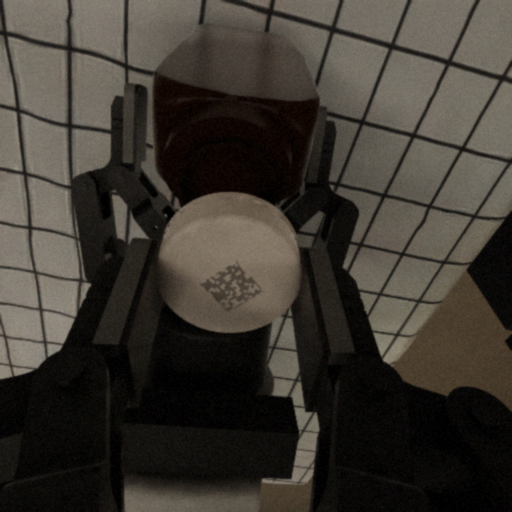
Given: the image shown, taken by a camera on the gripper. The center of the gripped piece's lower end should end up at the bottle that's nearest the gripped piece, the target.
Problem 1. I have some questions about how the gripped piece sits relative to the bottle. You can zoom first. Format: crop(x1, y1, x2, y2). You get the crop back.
crop(130, 80, 400, 350)
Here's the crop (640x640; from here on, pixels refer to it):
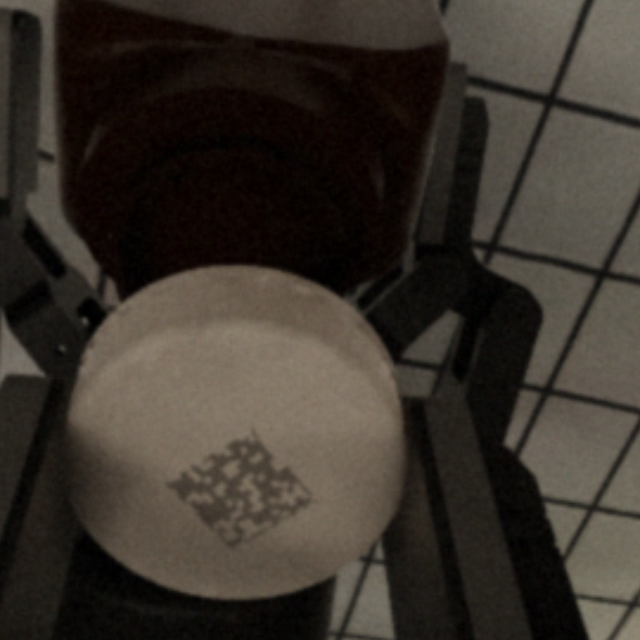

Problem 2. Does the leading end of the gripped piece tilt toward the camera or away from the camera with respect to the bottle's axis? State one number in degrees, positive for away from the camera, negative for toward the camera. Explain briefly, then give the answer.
If it were straight, the gripped piece would be seen about 37° from end-on
It's seen about 33° from end-on
Its rear end leans 37 - 33 = 4° toward the camera, so its leading end points away from the camera
So: 4

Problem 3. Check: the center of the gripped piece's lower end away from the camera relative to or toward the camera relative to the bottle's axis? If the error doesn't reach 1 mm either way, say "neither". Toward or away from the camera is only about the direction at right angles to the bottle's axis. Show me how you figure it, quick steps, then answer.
Leading end at [238, 412], bottle at [230, 265]
Gap along the axis ≈ 23.3 mm
Pushed straight on, it lands at [246, 311]
Its miss has a component of 44.4 px away from the camera
Scale that way ≈ 6.38 px/mm
Offset = 44.4 / 6.38 = 7.0 mm
So: away
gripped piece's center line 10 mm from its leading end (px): [235, 462]
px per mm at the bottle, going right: 7.5
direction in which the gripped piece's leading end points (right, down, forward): [-0.02, -0.55, 0.83]
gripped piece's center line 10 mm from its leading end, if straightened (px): [234, 466]
